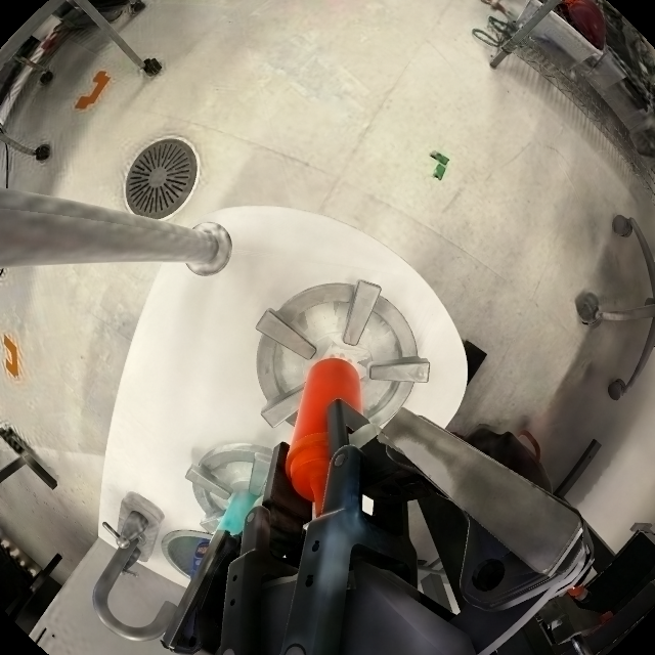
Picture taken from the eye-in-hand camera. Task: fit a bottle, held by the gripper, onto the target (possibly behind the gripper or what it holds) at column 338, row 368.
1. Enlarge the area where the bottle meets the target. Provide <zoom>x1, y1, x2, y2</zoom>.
<zoom>220, 320, 420, 520</zoom>
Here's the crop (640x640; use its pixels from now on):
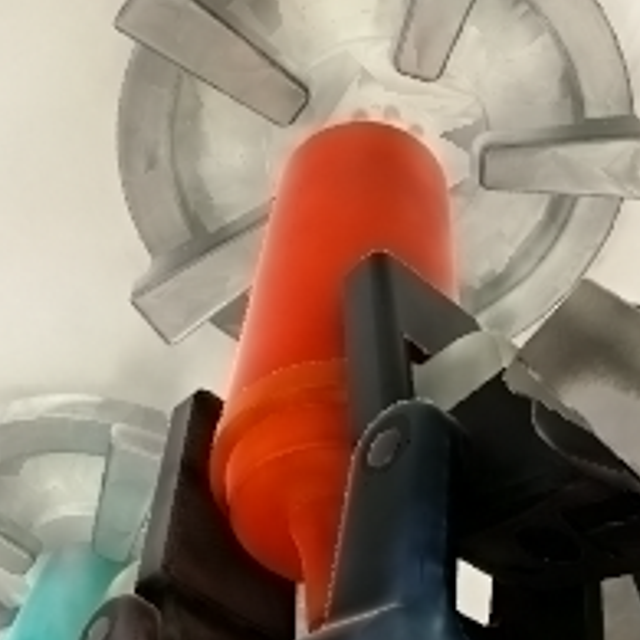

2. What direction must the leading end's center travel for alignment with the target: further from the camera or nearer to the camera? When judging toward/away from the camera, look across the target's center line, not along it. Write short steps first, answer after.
Leading end at (362, 197), target at (378, 154)
Gap along the axis ≈ 35.7 mm
Pushed straight on, it lands at (359, 144)
Its miss has a component of 11.5 px nearer to the camera
Scale that way ≈ 3.85 px/mm
Offset = 11.5 / 3.85 = 3.0 mm
Answer: Further

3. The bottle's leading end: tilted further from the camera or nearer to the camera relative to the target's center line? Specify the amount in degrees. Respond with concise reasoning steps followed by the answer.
If it were straight, the bottle would be seen about 21° from end-on
It's seen about 27° from end-on
Its rear end leans 27 - 21 = 6° further from the camera, so its leading end points nearer to the camera
Answer: Nearer, 6°

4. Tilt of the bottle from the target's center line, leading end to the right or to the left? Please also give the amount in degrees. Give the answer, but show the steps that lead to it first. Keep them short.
Leading end at (362, 197)
50 mm back along its center line: (357, 335)
If it were straight, that would be at (370, 308)
The difference has a component of 15.2 px to the left
At about 6.21 px/mm, that's 15.2 / 6.21 = 2.4 mm
Its rear end leans asin(2.4 / 50) = 3° that way, so its leading end points to the right
Answer: Right, 3°

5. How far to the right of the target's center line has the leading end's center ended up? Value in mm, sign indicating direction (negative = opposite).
-4.5

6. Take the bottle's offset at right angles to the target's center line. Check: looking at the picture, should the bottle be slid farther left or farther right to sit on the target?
Farther right

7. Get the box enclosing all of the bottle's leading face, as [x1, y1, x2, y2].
[278, 118, 447, 269]

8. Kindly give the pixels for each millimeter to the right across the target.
4.1

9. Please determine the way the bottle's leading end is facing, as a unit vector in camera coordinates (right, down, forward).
[0.03, -0.29, 0.96]

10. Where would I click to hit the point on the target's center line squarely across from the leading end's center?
(385, 208)
